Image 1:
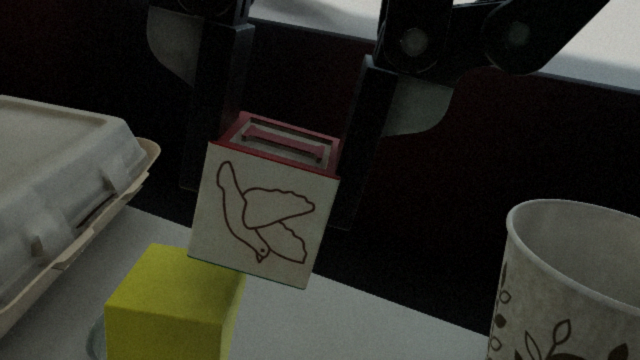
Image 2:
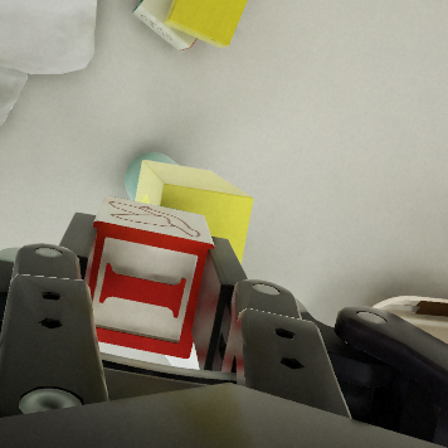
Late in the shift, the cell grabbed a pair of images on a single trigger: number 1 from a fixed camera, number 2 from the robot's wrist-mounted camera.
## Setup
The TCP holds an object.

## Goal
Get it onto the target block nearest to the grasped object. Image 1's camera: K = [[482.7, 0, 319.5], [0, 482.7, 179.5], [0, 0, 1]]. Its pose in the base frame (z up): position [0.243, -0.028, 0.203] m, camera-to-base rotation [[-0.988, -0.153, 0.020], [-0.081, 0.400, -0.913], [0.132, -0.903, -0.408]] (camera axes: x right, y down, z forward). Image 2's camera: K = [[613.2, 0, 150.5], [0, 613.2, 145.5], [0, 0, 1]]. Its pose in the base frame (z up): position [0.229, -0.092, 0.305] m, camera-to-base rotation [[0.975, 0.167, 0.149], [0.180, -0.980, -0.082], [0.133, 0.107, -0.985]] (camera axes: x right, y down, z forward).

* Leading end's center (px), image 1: (258, 243)
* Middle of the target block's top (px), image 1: (182, 278)
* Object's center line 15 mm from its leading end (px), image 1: (271, 194)
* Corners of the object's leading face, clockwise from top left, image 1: (220, 205), (317, 233), (305, 291), (185, 256)
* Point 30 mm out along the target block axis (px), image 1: (184, 177)
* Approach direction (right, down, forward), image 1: [-0.13, 0.90, 0.41]
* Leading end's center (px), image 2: (144, 254)
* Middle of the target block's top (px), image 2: (201, 236)
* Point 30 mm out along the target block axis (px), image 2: (225, 265)
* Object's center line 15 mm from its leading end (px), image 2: (143, 270)
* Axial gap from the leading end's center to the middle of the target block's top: 0.0113 m
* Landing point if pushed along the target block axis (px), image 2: (139, 243)
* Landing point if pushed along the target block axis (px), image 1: (255, 278)
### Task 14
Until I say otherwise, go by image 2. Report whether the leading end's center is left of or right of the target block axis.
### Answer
Left
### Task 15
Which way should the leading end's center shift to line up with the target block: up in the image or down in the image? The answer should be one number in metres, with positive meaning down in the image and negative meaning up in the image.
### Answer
-0.0017
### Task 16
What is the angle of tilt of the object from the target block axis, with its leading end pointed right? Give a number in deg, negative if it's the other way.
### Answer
8
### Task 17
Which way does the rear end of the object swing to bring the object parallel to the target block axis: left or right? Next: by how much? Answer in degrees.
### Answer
Right, 8 degrees
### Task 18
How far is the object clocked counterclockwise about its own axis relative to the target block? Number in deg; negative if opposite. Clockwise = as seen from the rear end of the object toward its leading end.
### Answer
-1
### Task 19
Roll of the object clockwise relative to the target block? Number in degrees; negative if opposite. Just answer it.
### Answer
1
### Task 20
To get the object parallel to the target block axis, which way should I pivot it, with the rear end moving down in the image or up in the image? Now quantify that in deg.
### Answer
Up, 1 degree
